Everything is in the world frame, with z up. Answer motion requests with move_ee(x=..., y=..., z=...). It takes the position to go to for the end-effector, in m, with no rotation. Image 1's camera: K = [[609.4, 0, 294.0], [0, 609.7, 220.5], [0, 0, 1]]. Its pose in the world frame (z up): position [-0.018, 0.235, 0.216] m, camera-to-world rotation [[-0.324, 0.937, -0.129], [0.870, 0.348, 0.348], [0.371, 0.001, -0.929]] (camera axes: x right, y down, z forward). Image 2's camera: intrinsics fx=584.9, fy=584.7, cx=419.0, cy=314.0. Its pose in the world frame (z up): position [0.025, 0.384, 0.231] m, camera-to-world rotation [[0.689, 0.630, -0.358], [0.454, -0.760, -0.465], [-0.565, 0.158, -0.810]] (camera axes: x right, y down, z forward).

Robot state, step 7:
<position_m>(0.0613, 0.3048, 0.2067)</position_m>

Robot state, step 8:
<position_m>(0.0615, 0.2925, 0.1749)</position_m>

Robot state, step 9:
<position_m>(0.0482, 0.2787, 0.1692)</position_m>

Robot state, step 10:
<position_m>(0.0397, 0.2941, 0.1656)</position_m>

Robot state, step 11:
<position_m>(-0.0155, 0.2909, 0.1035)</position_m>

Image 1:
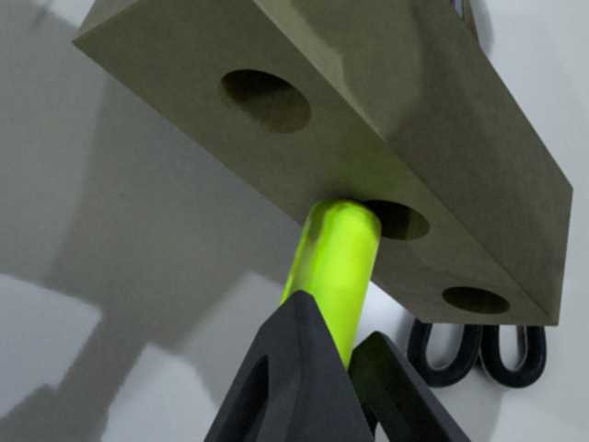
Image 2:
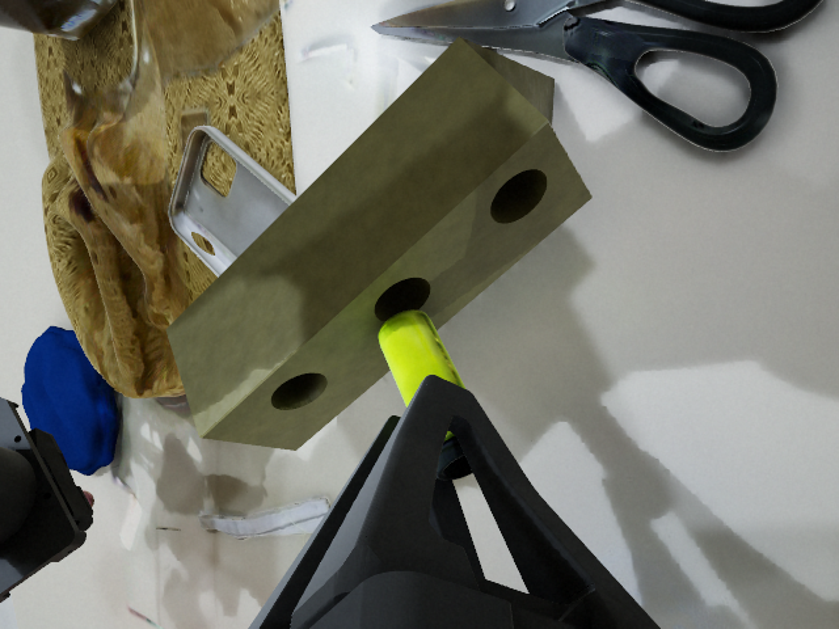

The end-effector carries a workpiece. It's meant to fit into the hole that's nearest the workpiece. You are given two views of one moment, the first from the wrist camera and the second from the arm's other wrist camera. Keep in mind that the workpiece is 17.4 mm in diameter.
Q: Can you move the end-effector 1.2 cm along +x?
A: move_ee(x=-0.0035, y=0.2909, z=0.1035)
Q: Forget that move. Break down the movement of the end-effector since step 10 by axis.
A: (-0.0552, -0.0032, -0.0621)
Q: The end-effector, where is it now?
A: (-0.0155, 0.2909, 0.1035)
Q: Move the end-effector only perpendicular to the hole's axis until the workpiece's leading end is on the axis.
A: move_ee(x=-0.0160, y=0.2998, z=0.1079)
